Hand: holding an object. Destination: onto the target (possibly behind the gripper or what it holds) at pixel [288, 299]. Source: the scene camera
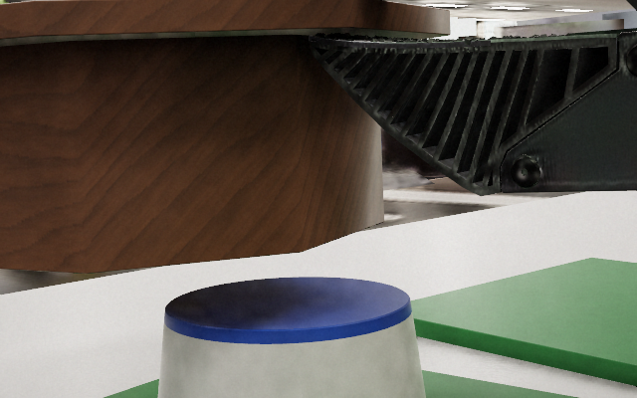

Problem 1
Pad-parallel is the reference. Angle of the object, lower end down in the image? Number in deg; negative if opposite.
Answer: 88

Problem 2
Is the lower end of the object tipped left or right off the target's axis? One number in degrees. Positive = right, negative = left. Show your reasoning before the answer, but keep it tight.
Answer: Lower end at x=156, y=230
50 mm back along its center line: x=142, y=25
If it were straight, that would be at x=144, y=25
The difference has a component of 2.2 px left
At about 4.2 px/mm, that's 2.2 / 4.2 = 0.5 mm
Its rear end leans asin(0.5 / 50) = 1° that way, so its lower end points right
So: 1

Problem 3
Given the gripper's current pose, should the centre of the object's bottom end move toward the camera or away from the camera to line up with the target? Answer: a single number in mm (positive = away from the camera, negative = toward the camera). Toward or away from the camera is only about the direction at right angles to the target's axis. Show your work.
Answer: Lower end at x=156, y=230, target at x=288, y=299
Gap along the axis ≈ 17.3 mm
Pushed straight on, it lands at x=159, y=299
Its miss has a component of 8.0 px away from the camera
Scale that way ≈ 0.85 px/mm
Offset = 8.0 / 0.85 = 9.4 mm
So: -9.4
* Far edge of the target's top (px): x=280, y=277
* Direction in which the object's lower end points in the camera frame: [0.05, 0.99, 0.11]
